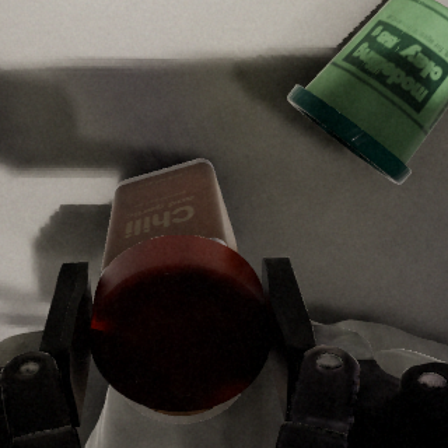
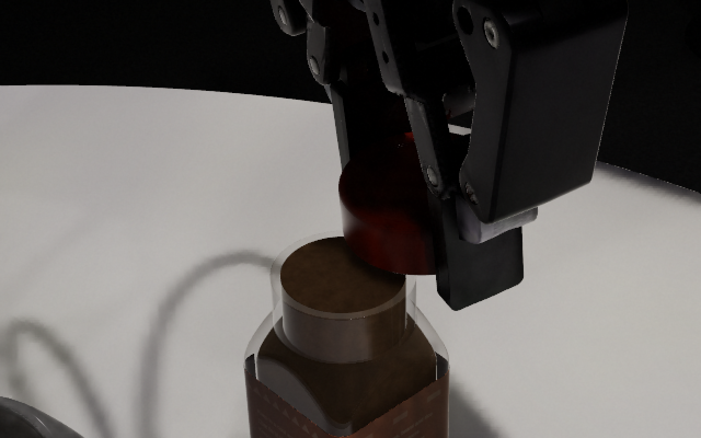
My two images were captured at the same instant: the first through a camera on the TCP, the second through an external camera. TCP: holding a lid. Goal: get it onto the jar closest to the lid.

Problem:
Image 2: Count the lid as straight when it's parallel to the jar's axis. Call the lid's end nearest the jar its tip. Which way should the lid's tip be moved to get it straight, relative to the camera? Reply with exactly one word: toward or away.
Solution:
toward
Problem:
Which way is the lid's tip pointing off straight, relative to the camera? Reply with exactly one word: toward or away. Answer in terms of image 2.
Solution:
away
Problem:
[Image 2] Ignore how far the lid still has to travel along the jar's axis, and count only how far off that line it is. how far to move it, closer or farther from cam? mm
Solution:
closer, 11 mm
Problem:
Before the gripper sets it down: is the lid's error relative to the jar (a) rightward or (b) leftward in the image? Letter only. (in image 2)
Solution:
a
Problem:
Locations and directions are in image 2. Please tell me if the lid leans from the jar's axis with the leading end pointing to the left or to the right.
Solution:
Right
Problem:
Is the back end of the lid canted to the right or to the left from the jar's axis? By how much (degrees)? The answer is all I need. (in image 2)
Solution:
Left, 4 degrees
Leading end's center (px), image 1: (178,307)
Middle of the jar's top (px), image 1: (180,369)
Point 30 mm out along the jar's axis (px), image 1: (183,446)
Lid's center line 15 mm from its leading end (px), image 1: (179,345)
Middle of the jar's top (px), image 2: (343,272)
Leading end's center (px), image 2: (426,222)
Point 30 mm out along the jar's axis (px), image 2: (339,176)
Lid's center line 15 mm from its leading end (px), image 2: (422,176)
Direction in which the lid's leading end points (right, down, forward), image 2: [0.10, 0.80, 0.60]
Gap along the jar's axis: 8 mm
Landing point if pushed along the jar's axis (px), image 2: (426,246)
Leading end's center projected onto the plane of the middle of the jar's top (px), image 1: (178,292)
